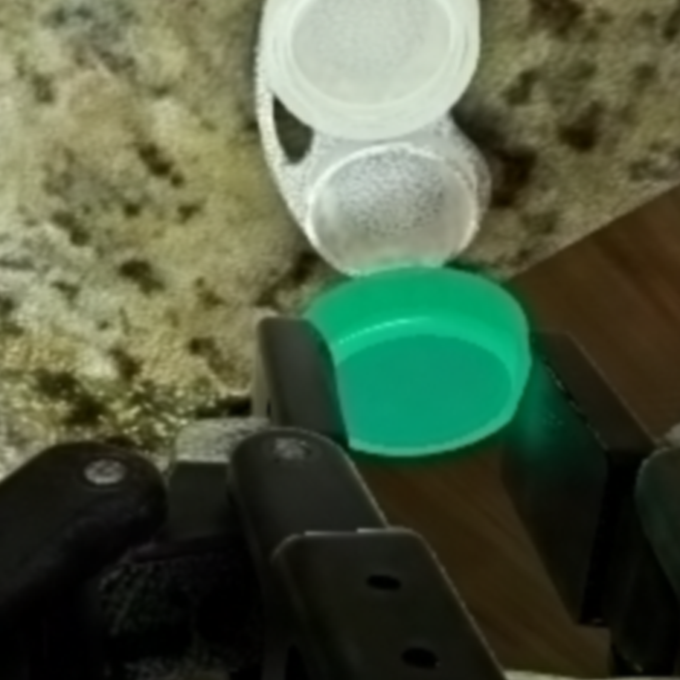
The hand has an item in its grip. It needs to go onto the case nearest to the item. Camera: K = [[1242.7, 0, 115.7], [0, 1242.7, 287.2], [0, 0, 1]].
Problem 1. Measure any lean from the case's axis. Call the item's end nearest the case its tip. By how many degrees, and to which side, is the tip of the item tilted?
4.1° to the left
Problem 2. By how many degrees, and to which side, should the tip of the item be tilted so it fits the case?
4.1° to the right
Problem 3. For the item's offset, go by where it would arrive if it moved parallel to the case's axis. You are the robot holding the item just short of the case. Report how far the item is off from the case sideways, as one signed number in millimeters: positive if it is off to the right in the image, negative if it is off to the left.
+1.7 mm
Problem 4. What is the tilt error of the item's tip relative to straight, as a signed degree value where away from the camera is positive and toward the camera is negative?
-7.5°
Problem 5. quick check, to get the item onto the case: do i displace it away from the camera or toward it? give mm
away from the camera, 7.3 mm
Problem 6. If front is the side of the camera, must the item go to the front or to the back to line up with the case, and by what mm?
To the back, 7.3 mm.
